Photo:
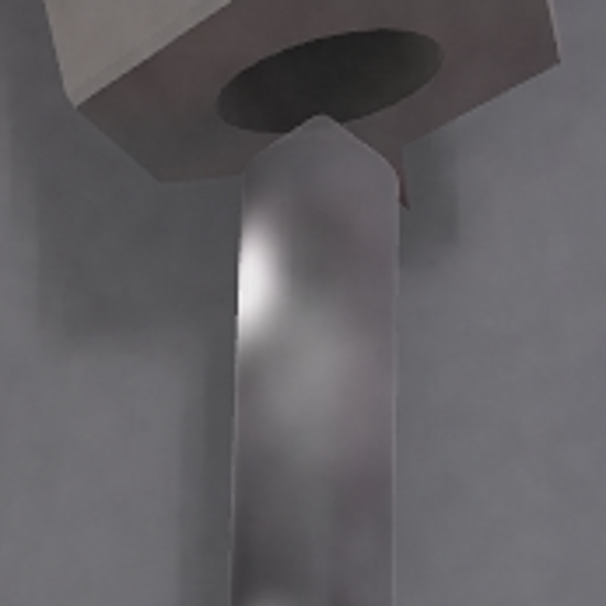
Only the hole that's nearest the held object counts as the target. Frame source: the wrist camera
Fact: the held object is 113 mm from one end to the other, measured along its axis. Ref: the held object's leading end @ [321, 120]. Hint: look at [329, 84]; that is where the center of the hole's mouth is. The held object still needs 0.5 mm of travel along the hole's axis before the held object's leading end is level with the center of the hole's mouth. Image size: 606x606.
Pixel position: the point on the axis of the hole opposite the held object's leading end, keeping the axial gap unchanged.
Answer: [332, 95]
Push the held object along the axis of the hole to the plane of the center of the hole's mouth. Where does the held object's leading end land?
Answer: [319, 109]
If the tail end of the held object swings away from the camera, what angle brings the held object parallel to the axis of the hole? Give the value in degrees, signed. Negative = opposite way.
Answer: 14
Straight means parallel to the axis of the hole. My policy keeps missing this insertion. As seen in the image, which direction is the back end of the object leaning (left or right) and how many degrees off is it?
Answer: Left, 12 degrees
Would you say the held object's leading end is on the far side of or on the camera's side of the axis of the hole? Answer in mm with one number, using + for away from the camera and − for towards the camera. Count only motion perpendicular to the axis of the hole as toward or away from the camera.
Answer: 3.0
